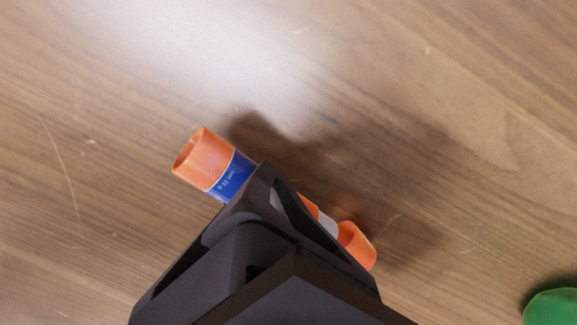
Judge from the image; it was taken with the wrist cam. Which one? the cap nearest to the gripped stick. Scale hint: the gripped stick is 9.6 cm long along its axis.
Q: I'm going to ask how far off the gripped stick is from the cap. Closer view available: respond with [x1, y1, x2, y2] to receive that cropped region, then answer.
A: [200, 110, 410, 320]
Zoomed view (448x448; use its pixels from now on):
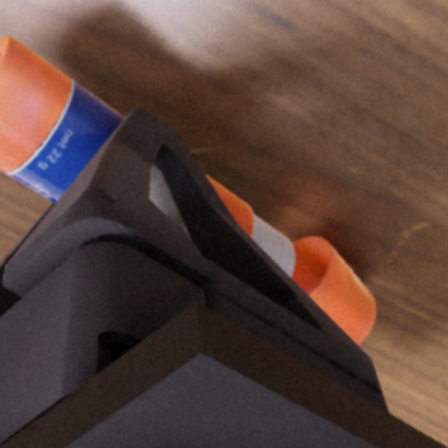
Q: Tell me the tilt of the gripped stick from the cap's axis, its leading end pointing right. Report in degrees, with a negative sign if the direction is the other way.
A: +11
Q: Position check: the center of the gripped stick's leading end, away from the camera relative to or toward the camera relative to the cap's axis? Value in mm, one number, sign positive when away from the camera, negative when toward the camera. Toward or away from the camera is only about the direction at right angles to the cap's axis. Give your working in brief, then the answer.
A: Leading end at (263,272), cap at (293,271)
Gap along the axis ≈ 11.2 mm
Pushed straight in, it lands at (285,297)
Its miss has a component of 13.6 px toward the camera
Scale that way ≈ 1.98 px/mm
Offset = 13.6 / 1.98 = 6.9 mm
Answer: -6.9
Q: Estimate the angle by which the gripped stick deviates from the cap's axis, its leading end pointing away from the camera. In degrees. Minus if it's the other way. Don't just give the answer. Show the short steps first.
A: If it were straight, the gripped stick would be seen about 58° from end-on
It's seen about 52° from end-on
Its rear end leans 58 - 52 = 6° toward the camera, so its leading end points away from the camera
Answer: +6
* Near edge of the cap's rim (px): (311,289)
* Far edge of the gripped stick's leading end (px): (245,253)
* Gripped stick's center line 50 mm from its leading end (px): (129,185)
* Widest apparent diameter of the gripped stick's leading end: 86 px
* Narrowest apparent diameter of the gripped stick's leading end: 53 px
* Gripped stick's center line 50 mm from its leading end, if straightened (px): (149,150)
